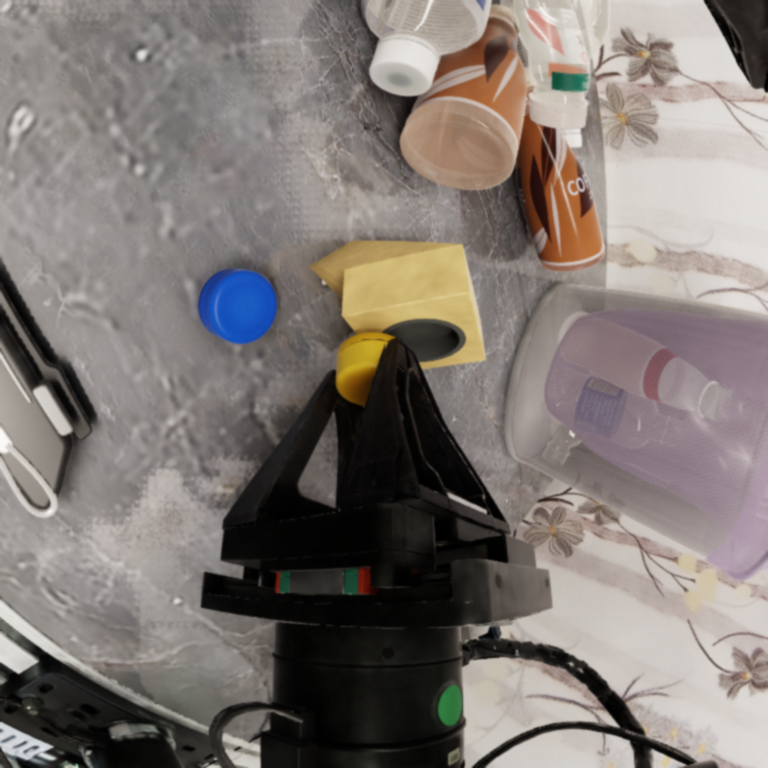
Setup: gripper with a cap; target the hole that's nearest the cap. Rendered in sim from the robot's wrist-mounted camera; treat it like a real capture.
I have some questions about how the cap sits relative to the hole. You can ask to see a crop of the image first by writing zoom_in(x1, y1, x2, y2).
zoom_in(240, 220, 570, 550)
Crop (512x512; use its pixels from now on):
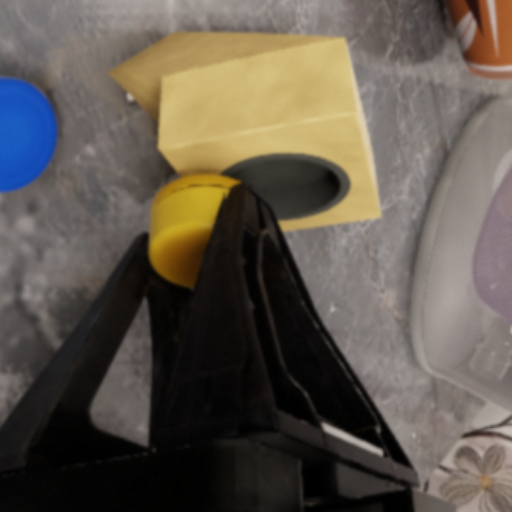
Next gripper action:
Swing the cap's rear end 12 degrees away from the camera, pivoting on its leading end. Move the cap 20.8 mm right and 3.4 mm away from the camera. Then push it straight in.
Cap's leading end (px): [206, 211]
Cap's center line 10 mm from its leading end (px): [206, 240]
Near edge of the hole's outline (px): [284, 158]
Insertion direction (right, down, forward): [0.00, -0.92, 0.39]
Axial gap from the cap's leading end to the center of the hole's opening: 8.0 mm
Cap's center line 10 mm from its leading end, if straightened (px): [206, 245]
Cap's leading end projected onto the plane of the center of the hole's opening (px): [207, 185]
